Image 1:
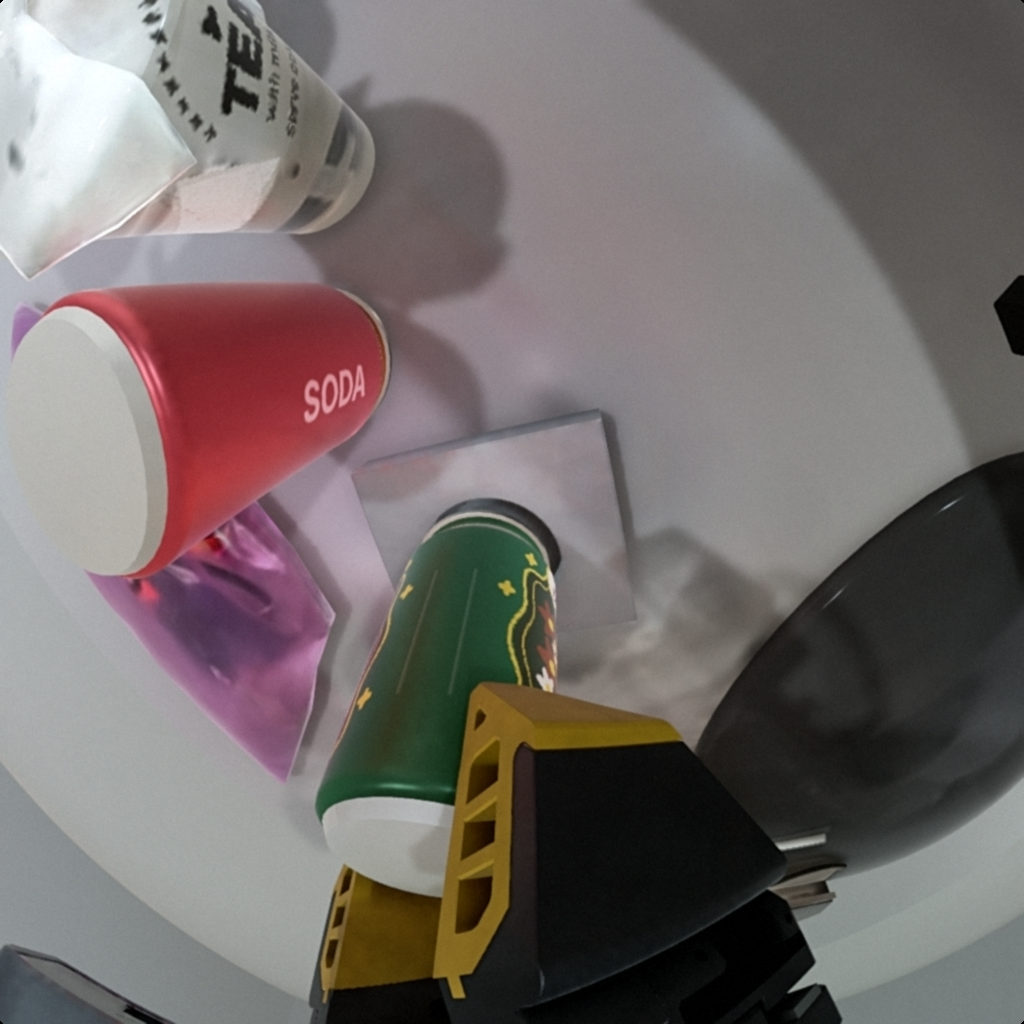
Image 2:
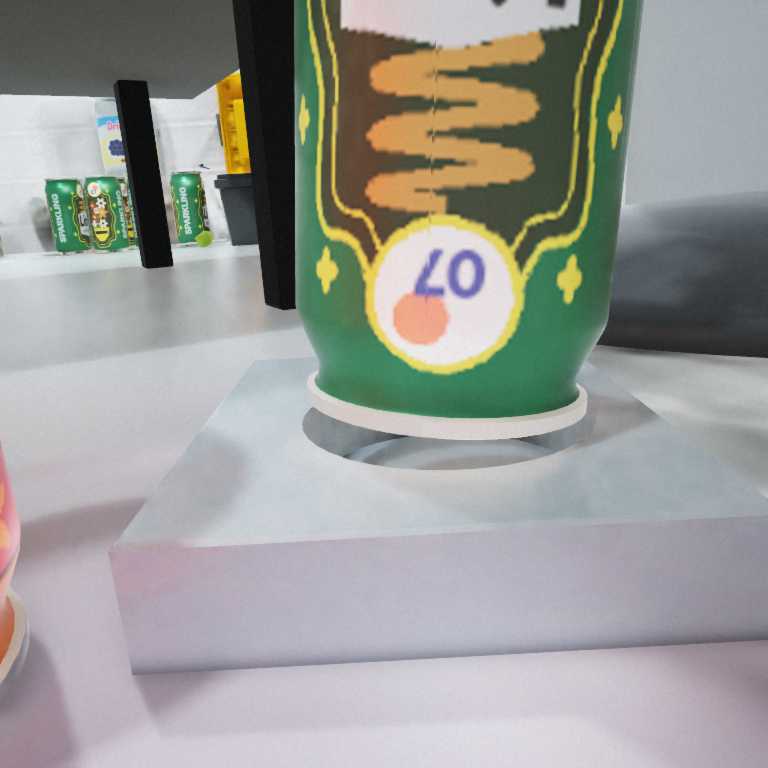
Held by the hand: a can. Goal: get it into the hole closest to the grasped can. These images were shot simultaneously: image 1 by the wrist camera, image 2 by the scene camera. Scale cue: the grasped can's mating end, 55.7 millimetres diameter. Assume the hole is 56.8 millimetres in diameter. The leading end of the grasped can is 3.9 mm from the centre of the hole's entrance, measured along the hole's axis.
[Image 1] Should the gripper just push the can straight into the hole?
No. Tilt the can's back end 5 degrees to the left and 3 degrees nearer to the camera, pivoting on its leading end. Move the can 0.2 cm to the right and 0.1 cm nearer to the camera. Then slide it straight in.
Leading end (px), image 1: (483, 567)
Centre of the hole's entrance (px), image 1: (491, 563)
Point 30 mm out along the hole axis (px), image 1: (478, 604)
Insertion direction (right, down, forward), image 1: [0.12, -0.39, 0.91]
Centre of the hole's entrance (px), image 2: (445, 411)
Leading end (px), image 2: (443, 396)
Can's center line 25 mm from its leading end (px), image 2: (450, 265)
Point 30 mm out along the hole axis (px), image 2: (441, 258)
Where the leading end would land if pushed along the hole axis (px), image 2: (444, 415)
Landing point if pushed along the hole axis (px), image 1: (485, 563)
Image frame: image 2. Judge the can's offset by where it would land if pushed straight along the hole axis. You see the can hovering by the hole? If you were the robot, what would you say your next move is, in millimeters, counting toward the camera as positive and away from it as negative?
-3 mm
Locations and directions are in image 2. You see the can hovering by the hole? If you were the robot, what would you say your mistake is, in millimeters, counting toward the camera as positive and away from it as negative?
+3 mm
